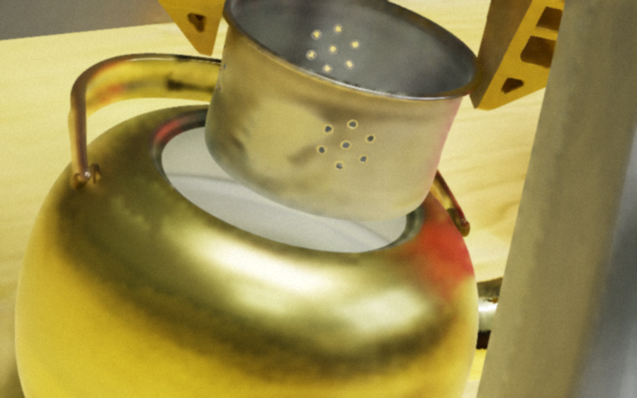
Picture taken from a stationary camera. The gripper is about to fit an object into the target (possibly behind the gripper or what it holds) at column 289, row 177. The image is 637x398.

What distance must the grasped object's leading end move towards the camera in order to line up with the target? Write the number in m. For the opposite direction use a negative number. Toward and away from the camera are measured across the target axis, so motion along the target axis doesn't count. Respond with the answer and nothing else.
0.0050
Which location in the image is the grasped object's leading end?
(313, 171)
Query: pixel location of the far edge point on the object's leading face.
(325, 129)
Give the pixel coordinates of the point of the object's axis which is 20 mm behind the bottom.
(331, 108)
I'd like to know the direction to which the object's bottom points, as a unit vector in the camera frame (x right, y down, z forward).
[-0.26, 0.86, 0.43]
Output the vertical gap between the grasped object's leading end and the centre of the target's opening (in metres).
0.0017
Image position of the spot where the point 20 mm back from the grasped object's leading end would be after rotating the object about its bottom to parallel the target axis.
(332, 108)
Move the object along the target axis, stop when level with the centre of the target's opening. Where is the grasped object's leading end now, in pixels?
(311, 176)
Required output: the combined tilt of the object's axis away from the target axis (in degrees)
0
